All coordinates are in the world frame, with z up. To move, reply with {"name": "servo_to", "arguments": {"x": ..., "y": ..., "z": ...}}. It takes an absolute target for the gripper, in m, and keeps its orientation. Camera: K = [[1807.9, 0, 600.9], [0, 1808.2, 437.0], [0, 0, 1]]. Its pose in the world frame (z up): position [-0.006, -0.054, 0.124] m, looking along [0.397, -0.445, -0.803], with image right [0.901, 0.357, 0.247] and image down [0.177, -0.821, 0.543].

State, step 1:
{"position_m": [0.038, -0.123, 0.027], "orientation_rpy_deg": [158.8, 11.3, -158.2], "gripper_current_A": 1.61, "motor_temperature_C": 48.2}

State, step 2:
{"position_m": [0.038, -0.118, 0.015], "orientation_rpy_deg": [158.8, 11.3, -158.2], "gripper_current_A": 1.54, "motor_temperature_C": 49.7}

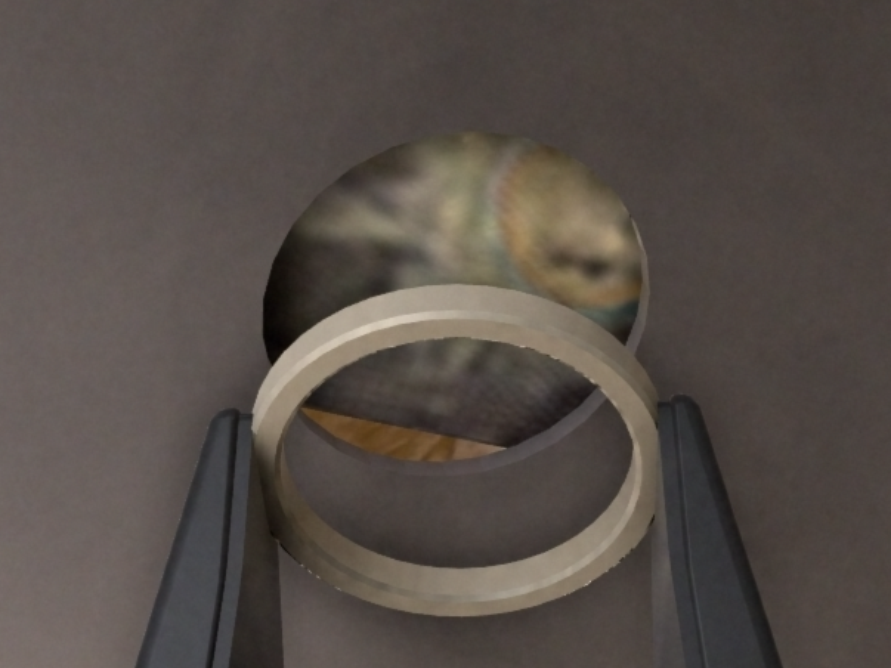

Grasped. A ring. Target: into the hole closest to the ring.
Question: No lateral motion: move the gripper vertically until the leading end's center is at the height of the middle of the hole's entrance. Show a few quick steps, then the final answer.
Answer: Now at [0.038, -0.118, 0.015]
Move by [0.000, 0.000, -0.012]
x: 0.038 + 0.000 = 0.038
y: -0.118 + 0.000 = -0.118
z: 0.015 - 0.012 = 0.003
=> {"name": "servo_to", "arguments": {"x": 0.038, "y": -0.118, "z": 0.003}}
